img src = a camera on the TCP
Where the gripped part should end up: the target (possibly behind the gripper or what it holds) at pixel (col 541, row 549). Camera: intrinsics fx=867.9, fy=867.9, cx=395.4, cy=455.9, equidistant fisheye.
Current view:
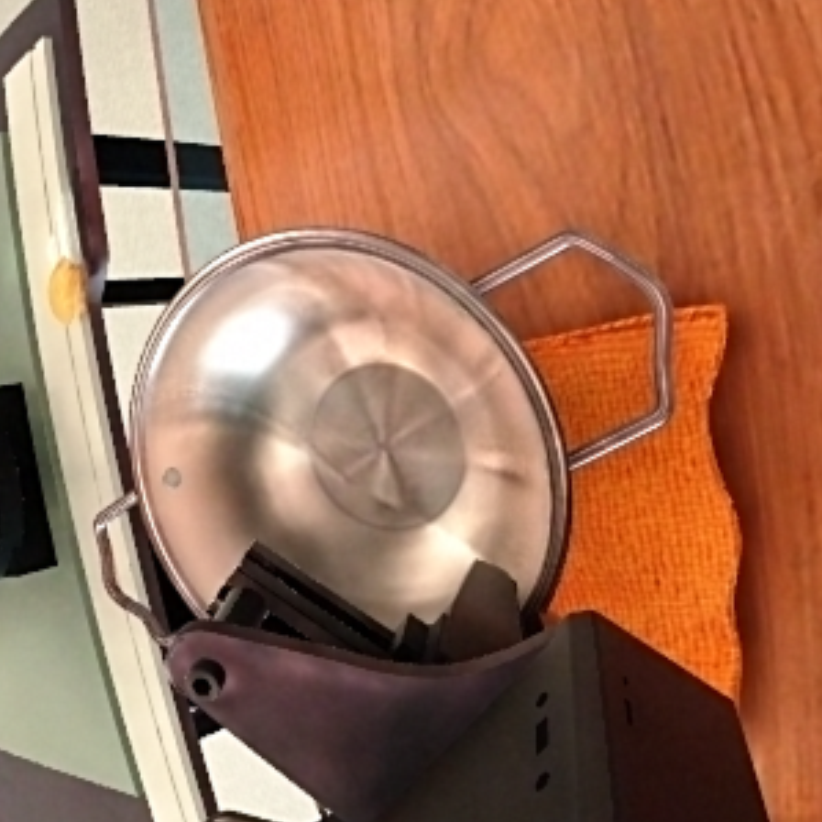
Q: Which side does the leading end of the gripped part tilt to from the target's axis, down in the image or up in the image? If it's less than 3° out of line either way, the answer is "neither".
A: up
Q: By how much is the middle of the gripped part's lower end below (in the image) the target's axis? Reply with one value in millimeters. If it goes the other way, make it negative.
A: -34.8
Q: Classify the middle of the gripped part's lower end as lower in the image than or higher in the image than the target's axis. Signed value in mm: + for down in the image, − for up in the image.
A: -34.8
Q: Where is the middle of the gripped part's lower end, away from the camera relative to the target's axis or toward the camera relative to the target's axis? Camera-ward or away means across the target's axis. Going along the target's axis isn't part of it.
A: away
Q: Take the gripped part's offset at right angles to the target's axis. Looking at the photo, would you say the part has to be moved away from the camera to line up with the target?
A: No
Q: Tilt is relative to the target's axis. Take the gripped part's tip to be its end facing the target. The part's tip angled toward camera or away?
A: away
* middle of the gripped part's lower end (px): (387, 448)
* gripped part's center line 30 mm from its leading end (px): (321, 485)
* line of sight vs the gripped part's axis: 30°
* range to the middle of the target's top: 21.6 cm
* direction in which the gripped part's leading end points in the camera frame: [0.42, -0.25, 0.87]
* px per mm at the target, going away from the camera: 3.4
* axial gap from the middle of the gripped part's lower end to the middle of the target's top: 32.9 mm
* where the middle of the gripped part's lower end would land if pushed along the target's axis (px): (469, 428)
